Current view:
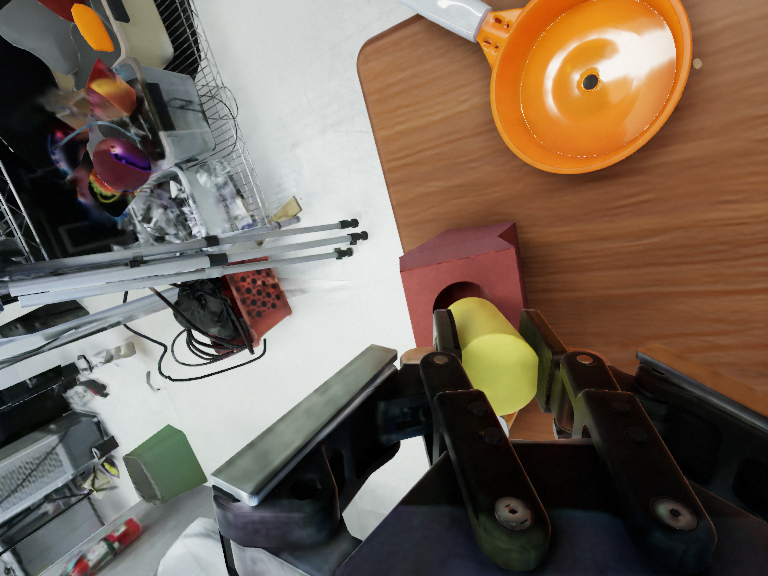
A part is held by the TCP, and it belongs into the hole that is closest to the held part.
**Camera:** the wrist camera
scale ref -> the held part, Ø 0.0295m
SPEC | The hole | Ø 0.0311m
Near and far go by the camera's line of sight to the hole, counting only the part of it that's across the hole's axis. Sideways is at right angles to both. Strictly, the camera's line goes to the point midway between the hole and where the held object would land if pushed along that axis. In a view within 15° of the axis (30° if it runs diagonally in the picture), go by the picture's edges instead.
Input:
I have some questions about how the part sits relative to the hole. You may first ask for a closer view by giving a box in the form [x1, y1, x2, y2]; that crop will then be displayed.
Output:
[390, 220, 580, 410]
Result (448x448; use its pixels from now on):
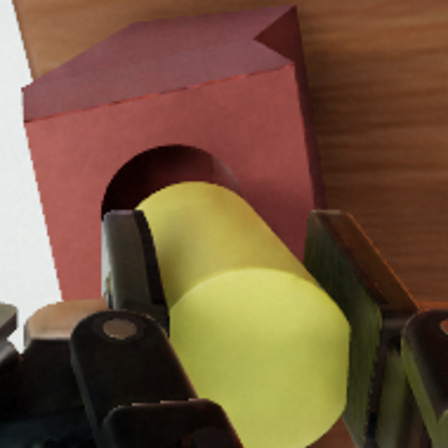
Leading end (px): (192, 253)
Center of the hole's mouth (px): (172, 214)
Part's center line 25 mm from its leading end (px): (213, 292)
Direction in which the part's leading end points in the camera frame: [0.05, -0.18, 0.98]
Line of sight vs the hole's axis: 20 deg
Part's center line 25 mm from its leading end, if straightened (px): (216, 301)
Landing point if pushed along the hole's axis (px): (178, 226)
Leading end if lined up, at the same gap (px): (185, 240)
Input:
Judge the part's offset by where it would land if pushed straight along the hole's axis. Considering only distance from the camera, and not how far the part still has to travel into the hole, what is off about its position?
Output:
It is too far from the camera
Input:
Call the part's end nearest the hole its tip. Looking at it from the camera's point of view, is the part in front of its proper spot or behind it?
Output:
behind
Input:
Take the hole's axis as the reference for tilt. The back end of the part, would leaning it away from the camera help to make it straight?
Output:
Yes
